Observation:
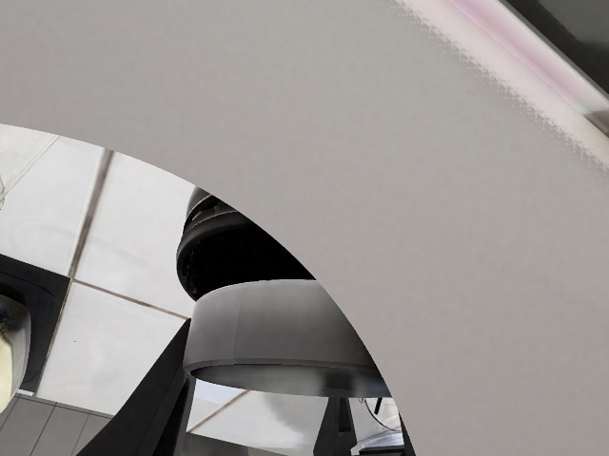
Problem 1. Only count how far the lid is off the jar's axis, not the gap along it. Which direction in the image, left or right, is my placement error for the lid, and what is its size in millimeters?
Right, 16.2 mm

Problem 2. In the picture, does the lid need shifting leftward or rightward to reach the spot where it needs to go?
It needs shifting leftward.

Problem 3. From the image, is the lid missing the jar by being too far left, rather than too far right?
No

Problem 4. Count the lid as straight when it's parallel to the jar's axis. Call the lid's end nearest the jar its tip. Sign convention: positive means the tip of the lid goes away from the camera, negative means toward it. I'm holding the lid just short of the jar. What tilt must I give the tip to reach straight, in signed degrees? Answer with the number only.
16

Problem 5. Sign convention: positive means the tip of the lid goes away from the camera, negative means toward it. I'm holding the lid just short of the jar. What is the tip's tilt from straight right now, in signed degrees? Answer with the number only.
-16

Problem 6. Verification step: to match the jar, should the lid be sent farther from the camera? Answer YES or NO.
YES
